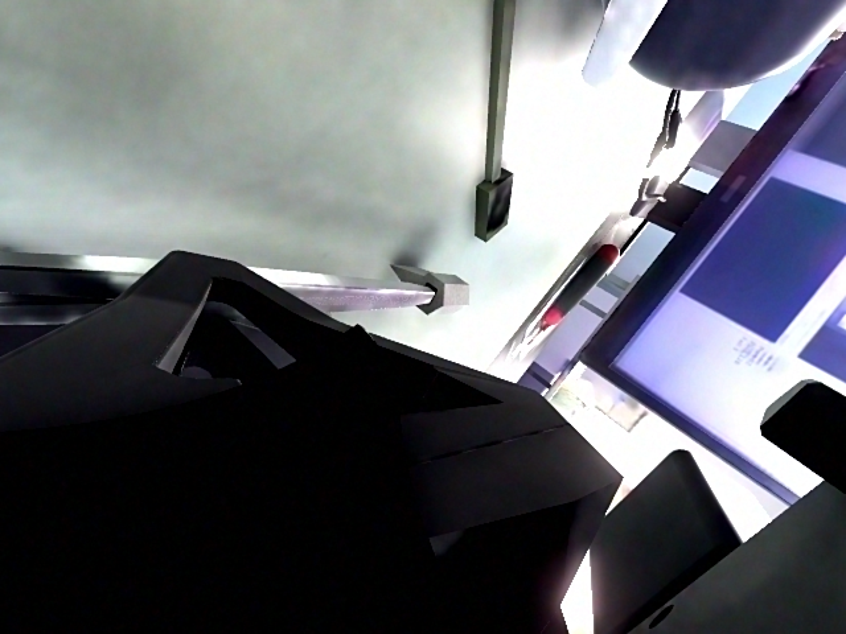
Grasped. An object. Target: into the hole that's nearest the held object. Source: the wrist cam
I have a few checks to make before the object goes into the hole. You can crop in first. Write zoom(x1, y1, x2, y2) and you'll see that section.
zoom(360, 220, 500, 360)
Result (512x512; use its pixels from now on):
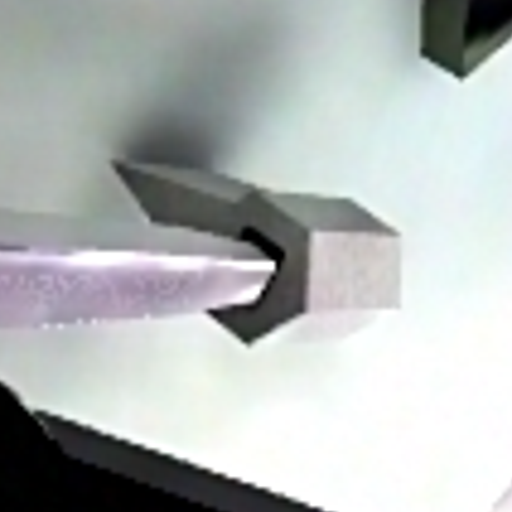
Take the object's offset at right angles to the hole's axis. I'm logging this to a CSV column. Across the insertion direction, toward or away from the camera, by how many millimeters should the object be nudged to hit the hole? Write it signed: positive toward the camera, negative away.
-3.6
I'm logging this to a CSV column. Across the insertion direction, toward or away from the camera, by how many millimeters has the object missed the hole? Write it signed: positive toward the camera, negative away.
3.6
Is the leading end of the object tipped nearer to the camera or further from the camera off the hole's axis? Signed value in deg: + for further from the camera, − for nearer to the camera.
0
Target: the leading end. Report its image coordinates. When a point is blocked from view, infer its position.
(252, 272)
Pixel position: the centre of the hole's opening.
(249, 268)
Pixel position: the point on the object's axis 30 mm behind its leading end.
(95, 270)
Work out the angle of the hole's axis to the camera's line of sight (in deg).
34 degrees
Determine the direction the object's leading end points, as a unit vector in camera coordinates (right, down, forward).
[0.56, -0.04, 0.83]
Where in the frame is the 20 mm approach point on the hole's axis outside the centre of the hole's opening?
(153, 267)
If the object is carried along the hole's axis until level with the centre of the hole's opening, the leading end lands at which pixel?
(274, 272)
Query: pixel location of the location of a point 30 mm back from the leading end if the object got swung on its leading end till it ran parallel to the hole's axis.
(94, 271)
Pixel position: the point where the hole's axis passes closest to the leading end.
(228, 268)
